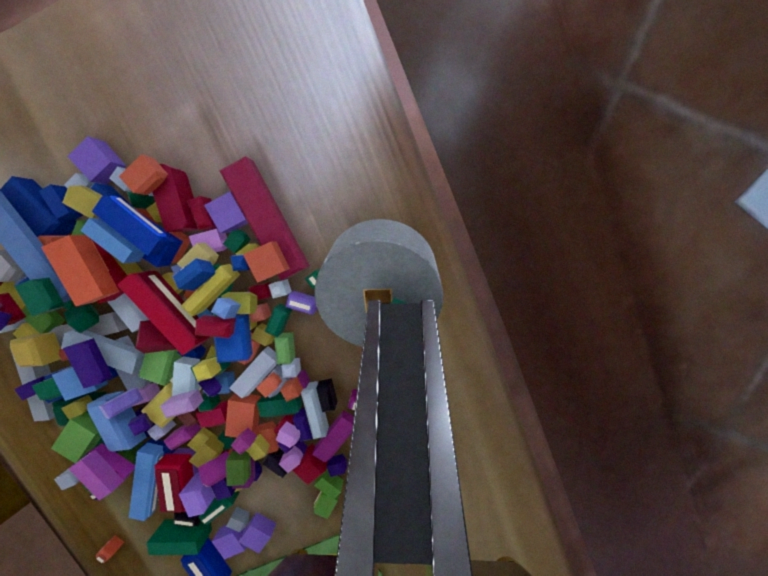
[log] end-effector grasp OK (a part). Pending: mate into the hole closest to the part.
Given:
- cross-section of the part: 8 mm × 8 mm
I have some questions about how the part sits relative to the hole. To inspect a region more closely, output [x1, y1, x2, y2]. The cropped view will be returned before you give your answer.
[350, 250, 450, 350]
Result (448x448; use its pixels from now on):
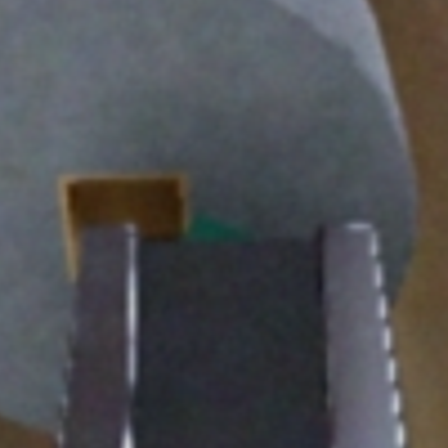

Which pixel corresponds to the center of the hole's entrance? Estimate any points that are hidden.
(126, 228)

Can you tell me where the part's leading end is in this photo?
(216, 260)

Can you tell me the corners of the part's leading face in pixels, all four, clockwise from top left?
(195, 212), (272, 243), (235, 305), (160, 277)

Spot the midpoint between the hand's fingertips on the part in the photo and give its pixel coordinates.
(227, 313)

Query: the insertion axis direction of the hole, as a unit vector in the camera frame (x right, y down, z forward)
[0.04, -0.50, 0.87]

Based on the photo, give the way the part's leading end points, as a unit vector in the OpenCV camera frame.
[0.03, -0.50, 0.87]

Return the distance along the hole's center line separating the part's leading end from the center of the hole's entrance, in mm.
2.3 mm

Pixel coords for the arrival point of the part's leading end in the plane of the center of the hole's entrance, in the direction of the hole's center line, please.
(216, 246)

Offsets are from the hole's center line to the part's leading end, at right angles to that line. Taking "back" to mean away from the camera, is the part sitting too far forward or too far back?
too far back

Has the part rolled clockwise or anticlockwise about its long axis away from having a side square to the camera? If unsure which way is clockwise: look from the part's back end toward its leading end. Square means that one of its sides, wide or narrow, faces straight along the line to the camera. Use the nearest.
Clockwise

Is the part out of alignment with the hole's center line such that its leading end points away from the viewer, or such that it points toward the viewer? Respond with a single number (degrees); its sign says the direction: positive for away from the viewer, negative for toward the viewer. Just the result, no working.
0

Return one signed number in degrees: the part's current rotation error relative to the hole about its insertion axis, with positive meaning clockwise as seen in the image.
28

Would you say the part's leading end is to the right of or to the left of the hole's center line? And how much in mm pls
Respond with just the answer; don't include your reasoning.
Right, 8.6 mm

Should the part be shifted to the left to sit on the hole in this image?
Yes
